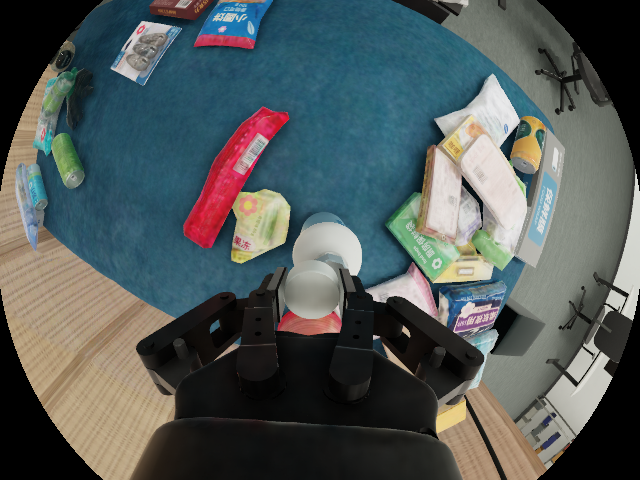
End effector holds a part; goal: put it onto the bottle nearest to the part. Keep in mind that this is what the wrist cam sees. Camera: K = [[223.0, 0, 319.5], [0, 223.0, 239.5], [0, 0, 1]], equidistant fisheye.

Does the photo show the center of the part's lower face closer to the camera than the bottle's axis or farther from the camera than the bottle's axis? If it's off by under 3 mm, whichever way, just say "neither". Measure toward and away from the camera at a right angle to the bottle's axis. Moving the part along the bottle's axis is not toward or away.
closer
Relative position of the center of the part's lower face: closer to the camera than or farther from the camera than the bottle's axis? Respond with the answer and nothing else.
closer
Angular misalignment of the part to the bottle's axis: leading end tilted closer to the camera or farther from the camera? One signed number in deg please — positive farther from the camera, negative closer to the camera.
-1
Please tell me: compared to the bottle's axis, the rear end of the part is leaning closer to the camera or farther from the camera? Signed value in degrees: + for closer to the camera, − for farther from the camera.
-1
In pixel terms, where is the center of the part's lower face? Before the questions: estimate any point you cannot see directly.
(312, 284)
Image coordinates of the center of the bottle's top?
(330, 277)
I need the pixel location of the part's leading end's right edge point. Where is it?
(338, 282)
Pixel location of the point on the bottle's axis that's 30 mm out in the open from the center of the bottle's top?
(333, 296)
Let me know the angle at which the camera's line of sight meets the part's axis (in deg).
28
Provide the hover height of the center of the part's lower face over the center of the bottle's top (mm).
19
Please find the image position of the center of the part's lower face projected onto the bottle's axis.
(332, 288)
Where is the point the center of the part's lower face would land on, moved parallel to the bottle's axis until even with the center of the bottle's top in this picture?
(312, 273)
